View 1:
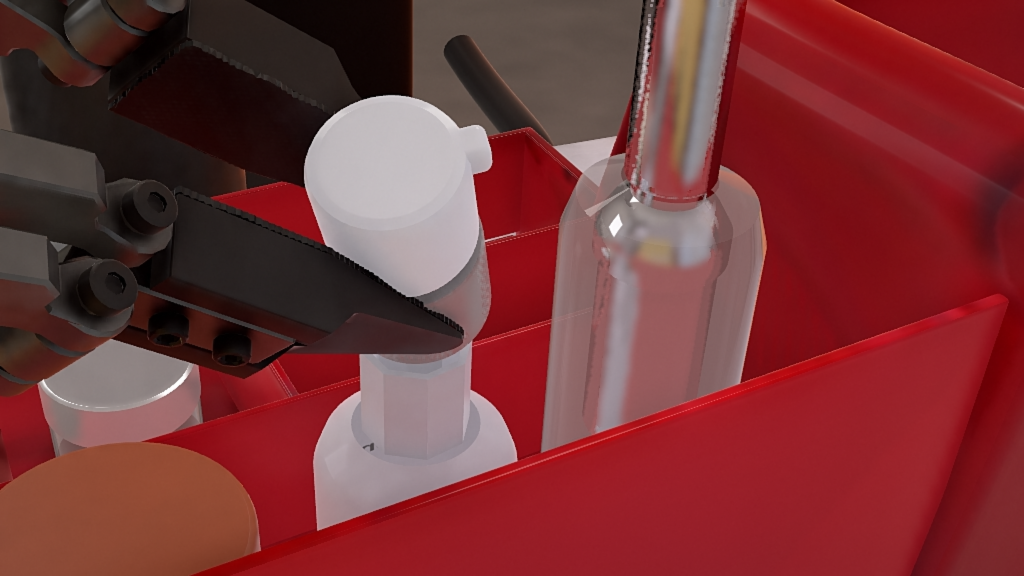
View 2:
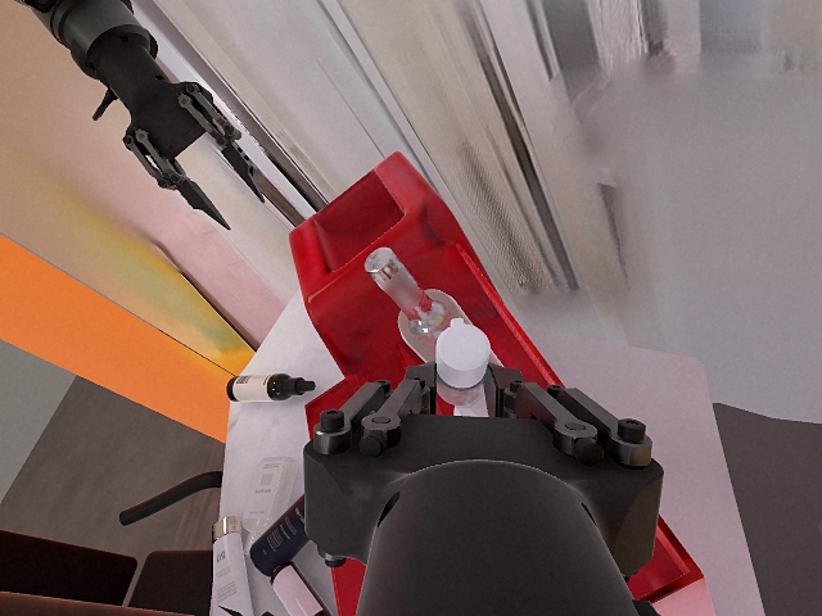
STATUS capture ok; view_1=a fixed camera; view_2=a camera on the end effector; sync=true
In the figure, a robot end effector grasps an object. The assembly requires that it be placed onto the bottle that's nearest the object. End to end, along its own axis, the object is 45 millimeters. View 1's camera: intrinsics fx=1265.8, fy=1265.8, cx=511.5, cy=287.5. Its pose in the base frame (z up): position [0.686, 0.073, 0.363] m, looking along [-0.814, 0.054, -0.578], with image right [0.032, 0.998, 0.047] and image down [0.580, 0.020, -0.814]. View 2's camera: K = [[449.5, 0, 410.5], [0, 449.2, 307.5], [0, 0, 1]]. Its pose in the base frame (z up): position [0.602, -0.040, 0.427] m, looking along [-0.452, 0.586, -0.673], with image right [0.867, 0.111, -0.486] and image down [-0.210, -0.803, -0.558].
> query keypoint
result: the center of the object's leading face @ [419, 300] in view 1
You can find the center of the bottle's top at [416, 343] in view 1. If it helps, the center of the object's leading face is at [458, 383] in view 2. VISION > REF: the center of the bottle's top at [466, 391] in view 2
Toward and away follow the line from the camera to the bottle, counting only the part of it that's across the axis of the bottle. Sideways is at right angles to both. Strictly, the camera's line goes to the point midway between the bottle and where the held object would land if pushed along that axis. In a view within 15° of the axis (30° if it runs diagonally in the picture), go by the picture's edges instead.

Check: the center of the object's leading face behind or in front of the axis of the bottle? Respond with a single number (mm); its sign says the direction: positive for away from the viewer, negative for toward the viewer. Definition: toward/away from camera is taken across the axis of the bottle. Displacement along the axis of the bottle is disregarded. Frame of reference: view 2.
0.6

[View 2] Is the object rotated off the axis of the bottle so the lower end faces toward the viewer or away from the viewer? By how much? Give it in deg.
Away, 23 degrees

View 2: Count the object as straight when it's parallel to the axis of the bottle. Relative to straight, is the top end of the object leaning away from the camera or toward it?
It leans 23 degrees toward the camera.

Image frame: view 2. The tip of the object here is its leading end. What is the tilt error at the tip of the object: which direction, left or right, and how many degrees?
Left, 16°

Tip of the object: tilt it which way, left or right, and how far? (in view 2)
16° to the right

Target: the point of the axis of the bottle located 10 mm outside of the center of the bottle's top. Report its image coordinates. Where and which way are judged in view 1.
[416, 298]

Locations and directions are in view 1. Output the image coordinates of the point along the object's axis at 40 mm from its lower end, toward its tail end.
[389, 177]

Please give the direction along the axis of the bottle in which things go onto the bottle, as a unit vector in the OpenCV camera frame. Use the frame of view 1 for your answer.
[-0.05, 0.81, 0.58]

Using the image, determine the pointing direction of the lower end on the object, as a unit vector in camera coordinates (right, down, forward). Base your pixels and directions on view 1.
[0.04, 0.46, 0.89]

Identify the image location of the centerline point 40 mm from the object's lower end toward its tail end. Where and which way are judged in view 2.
[462, 350]

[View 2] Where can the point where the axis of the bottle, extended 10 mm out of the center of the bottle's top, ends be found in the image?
[458, 383]

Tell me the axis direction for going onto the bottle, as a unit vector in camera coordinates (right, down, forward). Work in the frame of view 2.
[0.49, 0.56, 0.67]

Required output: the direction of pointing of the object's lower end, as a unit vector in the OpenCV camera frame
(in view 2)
[0.04, 0.51, 0.86]

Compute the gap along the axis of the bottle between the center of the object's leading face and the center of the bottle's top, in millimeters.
9.3 mm

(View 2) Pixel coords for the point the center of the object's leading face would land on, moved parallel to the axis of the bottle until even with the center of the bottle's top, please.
[465, 390]

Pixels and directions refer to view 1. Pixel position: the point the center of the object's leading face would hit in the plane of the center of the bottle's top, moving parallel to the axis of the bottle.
[419, 342]
